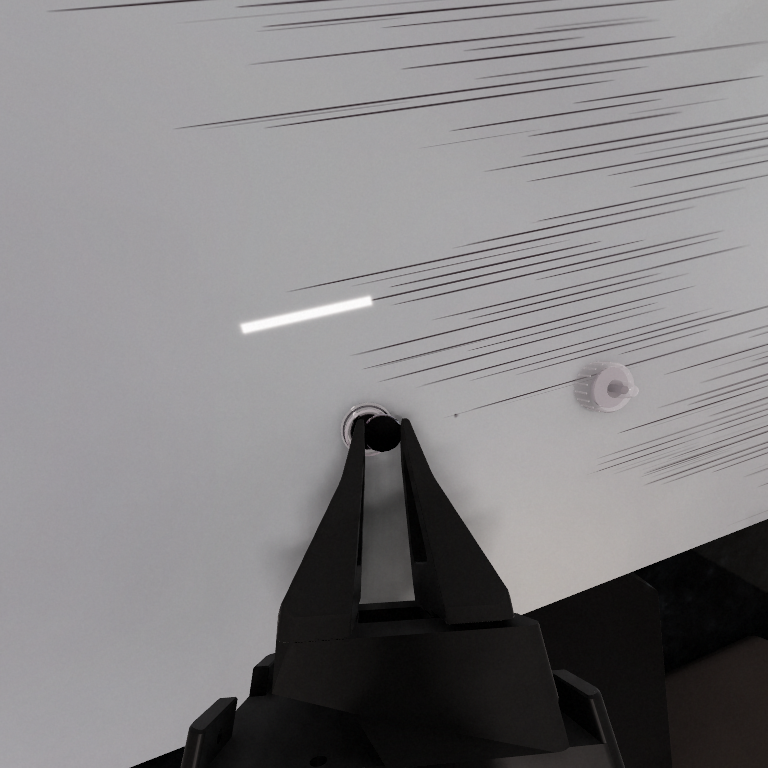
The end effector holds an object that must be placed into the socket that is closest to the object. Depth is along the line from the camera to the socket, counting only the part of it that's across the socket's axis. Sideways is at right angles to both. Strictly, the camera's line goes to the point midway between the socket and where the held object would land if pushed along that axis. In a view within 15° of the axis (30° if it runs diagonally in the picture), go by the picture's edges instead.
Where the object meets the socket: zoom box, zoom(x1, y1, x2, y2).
zoom(330, 370, 440, 480)
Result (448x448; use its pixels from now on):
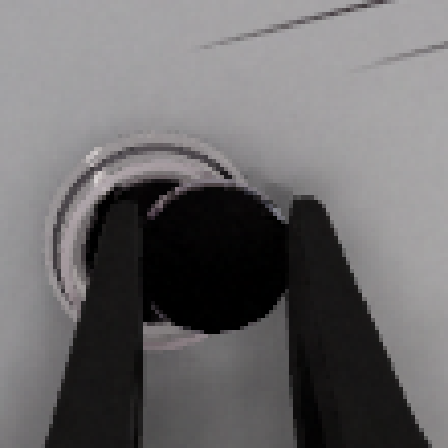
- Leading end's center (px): (213, 251)
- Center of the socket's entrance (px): (160, 257)
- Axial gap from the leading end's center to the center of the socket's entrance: 3 mm
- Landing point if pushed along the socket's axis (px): (210, 245)

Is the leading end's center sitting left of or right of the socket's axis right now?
Right

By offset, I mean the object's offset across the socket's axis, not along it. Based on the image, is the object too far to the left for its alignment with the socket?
No
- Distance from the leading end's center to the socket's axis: 7 mm
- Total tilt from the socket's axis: 7°
